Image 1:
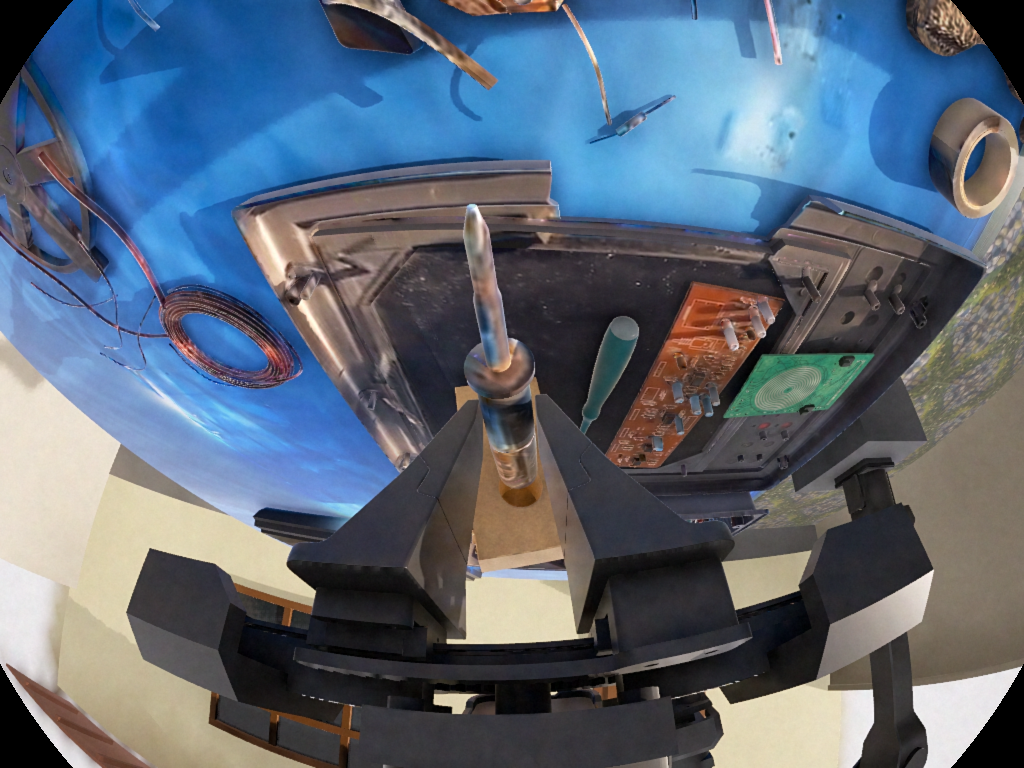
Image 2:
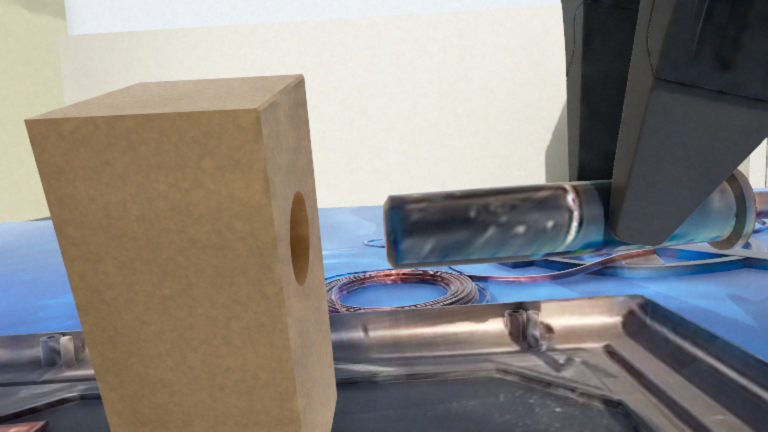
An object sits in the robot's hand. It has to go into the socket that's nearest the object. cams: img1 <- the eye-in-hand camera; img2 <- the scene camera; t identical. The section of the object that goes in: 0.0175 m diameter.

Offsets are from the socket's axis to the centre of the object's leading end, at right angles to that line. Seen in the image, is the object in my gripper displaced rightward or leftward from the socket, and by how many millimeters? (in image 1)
Leftward, 1.9 mm
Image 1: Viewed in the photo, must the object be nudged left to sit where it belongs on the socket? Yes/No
No
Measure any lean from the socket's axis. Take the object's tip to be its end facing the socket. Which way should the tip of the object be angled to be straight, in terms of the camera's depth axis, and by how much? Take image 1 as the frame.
Toward the camera, 2°
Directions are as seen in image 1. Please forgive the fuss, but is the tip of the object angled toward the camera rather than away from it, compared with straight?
No
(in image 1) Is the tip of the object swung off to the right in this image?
Yes.
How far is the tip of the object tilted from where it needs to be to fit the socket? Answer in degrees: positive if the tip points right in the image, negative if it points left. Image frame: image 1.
+6°
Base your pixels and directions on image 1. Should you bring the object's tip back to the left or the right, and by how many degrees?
The left, 6°
